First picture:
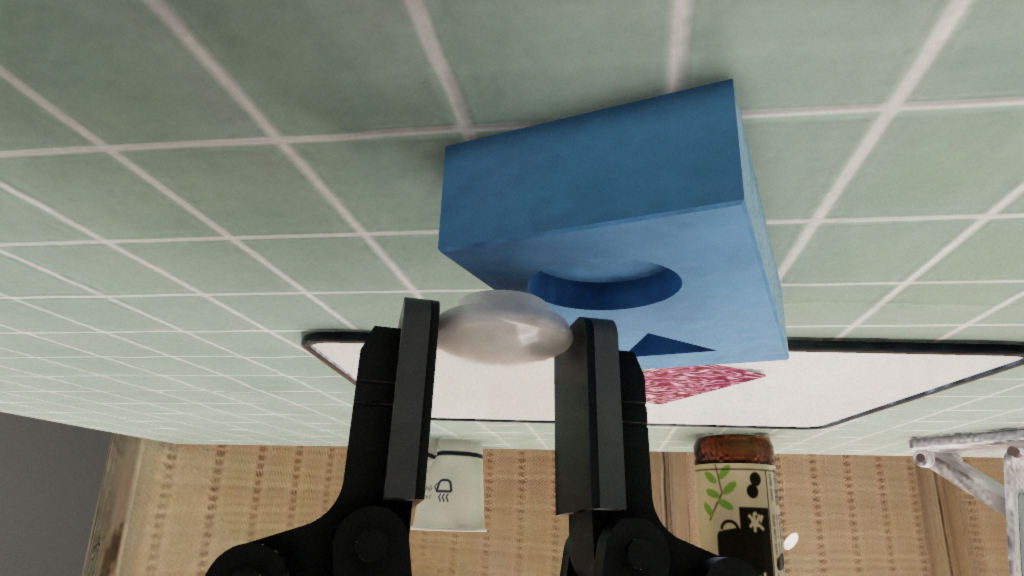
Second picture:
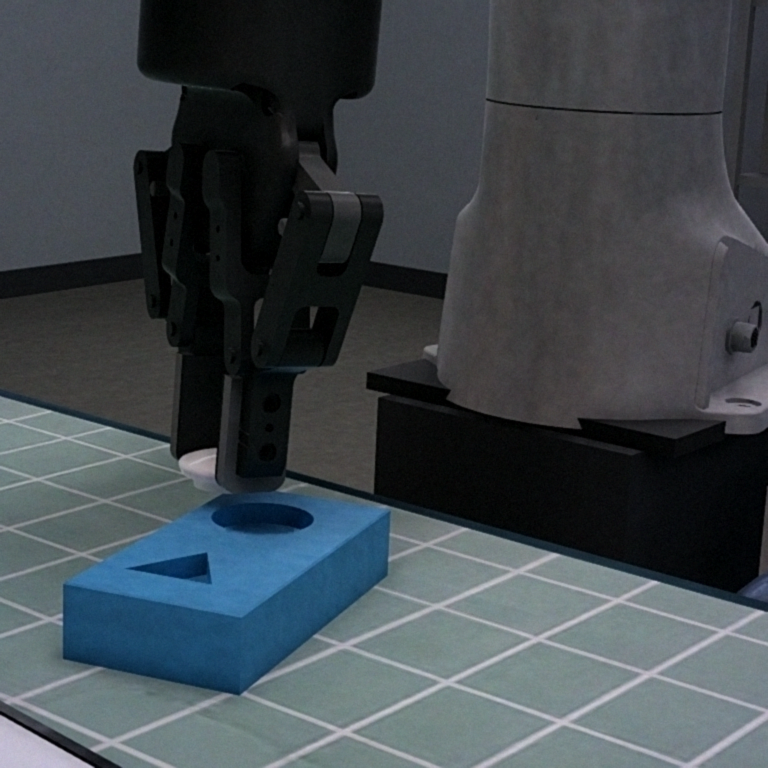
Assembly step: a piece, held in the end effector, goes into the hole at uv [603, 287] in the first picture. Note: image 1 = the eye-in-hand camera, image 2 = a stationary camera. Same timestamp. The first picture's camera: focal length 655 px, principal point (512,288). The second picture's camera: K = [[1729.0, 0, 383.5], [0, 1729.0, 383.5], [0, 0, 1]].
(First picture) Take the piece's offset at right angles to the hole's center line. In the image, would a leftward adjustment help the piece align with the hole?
No

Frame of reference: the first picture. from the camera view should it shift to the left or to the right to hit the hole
to the right

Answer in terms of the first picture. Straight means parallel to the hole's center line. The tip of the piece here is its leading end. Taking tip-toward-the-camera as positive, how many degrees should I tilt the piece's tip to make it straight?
3 degrees

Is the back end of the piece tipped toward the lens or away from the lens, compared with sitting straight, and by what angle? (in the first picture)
Toward the lens, 3°

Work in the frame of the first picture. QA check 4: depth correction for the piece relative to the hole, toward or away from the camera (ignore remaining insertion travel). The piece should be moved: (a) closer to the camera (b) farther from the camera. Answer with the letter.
b

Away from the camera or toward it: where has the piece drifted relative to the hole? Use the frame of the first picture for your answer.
Toward it
